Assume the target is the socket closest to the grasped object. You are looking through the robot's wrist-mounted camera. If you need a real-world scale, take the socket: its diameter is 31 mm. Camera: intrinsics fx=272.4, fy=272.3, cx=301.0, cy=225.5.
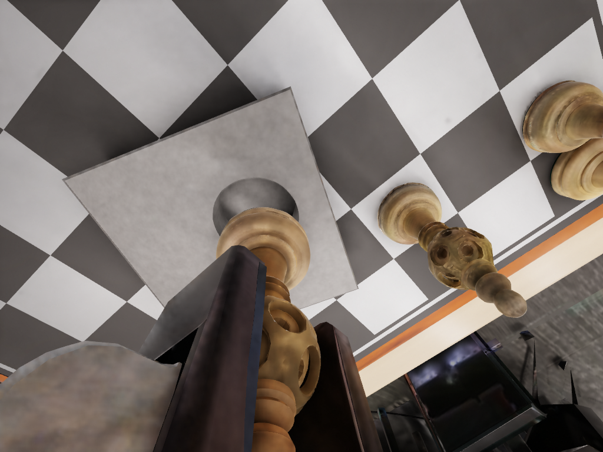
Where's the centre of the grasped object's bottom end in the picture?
(264, 245)
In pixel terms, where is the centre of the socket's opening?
(256, 218)
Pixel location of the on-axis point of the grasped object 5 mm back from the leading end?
(264, 253)
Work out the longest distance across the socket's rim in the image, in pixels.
86
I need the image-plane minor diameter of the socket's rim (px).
77
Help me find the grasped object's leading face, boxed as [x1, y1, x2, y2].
[220, 205, 307, 281]
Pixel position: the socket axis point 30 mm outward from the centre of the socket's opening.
(251, 264)
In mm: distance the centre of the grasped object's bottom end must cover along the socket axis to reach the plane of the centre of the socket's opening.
14.3 mm
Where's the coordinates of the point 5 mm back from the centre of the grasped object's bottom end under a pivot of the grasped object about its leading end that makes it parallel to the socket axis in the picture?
(264, 253)
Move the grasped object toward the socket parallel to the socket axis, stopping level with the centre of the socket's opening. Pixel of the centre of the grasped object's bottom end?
(265, 226)
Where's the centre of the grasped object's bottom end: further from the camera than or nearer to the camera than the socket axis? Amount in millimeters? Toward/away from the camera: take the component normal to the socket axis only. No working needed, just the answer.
3.1 mm further
